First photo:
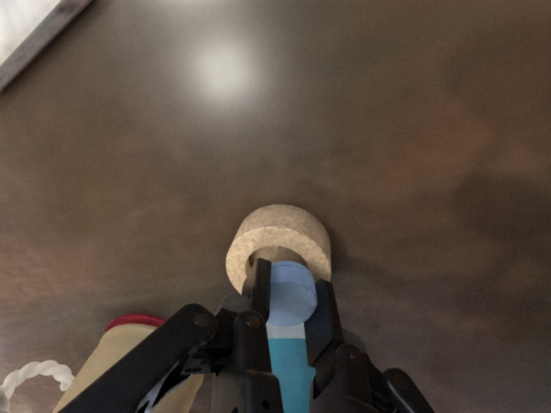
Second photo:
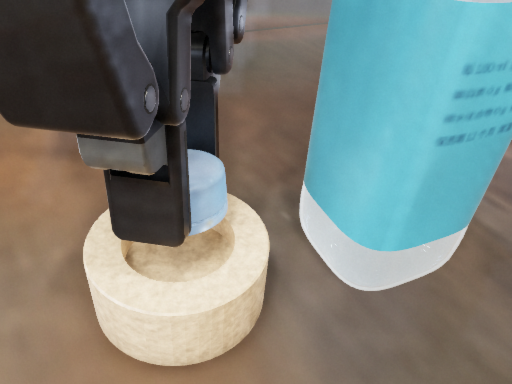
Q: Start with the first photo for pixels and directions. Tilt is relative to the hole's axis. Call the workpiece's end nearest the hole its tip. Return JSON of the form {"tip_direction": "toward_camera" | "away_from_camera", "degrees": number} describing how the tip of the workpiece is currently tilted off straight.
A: {"tip_direction": "away_from_camera", "degrees": 4}
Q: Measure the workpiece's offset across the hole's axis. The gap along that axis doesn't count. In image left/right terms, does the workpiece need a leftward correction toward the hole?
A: Yes
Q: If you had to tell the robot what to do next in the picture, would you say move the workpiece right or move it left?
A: I'd say move it left.
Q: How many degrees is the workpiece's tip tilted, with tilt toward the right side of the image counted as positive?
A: -9°
